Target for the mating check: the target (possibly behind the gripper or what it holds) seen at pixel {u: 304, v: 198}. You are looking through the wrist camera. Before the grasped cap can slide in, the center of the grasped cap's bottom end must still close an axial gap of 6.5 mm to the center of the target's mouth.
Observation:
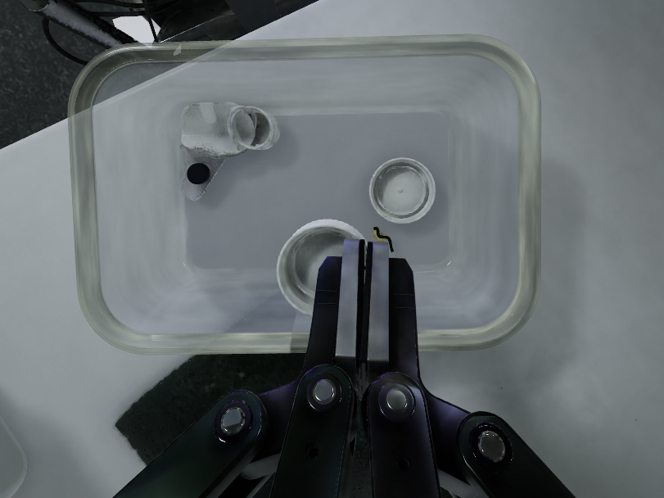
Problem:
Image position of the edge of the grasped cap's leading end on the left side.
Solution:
(283, 262)
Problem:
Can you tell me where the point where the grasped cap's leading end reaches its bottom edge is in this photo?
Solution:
(328, 305)
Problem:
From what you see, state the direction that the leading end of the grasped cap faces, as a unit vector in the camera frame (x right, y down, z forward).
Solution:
[0.03, -0.12, 0.99]
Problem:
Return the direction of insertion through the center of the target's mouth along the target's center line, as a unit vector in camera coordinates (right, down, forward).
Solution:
[0.02, -0.04, 1.00]
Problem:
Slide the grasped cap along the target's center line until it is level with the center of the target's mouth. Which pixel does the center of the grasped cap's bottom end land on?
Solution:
(328, 258)
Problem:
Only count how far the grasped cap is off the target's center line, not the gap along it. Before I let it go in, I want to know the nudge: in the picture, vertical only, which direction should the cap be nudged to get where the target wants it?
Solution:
Up
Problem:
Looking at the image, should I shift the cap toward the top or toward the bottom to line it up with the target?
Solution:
Shift it toward the top of the image.
